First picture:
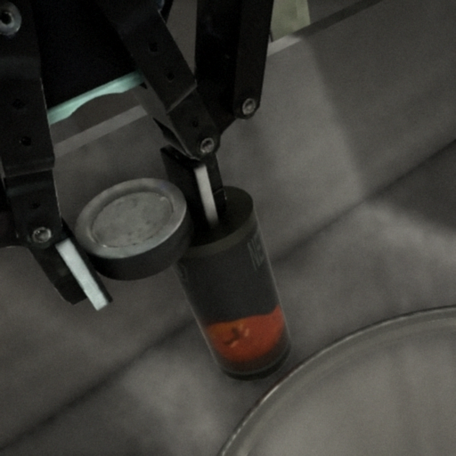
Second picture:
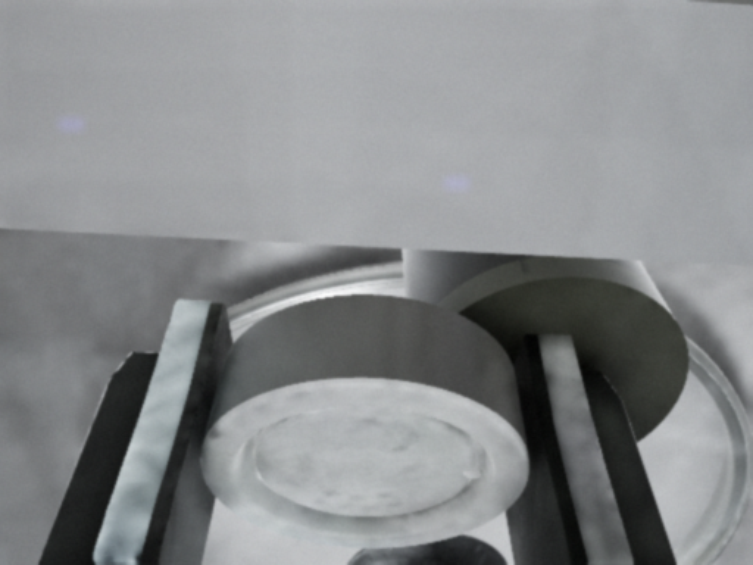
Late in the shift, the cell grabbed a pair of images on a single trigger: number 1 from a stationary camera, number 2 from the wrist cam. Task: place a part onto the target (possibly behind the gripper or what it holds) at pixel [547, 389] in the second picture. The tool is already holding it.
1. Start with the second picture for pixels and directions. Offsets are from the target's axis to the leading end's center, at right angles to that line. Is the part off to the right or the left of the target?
It's off to the left.
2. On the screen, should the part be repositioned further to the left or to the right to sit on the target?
It should be repositioned further to the right.
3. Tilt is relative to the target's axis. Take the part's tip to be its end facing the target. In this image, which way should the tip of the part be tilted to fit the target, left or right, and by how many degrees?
Left, 3 degrees
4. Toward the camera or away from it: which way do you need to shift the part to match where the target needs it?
Away
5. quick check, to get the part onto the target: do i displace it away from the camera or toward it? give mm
away from the camera, 8 mm
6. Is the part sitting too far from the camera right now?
No
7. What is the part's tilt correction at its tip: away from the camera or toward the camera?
The tip needs 9° away from the camera.
